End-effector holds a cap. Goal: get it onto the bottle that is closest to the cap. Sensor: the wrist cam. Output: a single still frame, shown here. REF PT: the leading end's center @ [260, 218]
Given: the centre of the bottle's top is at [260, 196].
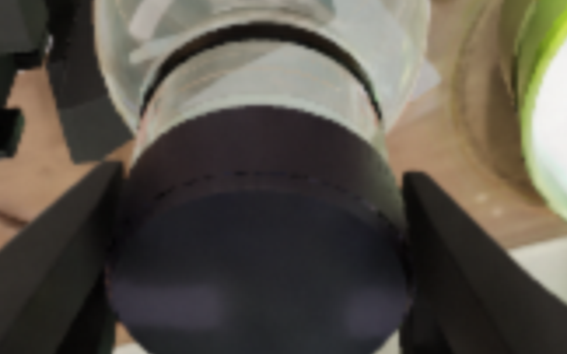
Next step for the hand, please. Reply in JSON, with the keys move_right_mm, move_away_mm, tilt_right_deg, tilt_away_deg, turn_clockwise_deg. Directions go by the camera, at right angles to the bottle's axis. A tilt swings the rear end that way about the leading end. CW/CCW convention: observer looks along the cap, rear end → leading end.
{"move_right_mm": -0.2, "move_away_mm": 1.8, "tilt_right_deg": 1, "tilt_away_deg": 0, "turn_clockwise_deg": 0}
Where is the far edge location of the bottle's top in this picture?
[259, 285]
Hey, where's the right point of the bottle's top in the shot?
[387, 198]
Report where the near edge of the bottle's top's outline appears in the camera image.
[261, 92]
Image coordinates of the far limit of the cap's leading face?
[259, 312]
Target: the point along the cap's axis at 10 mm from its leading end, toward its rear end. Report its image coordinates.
[259, 274]
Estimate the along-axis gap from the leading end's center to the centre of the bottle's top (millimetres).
6.2 mm
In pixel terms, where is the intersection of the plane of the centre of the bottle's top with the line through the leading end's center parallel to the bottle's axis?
[261, 187]
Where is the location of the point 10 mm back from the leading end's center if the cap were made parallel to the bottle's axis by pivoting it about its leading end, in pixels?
[260, 274]
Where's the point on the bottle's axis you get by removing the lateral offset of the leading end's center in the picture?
[259, 227]
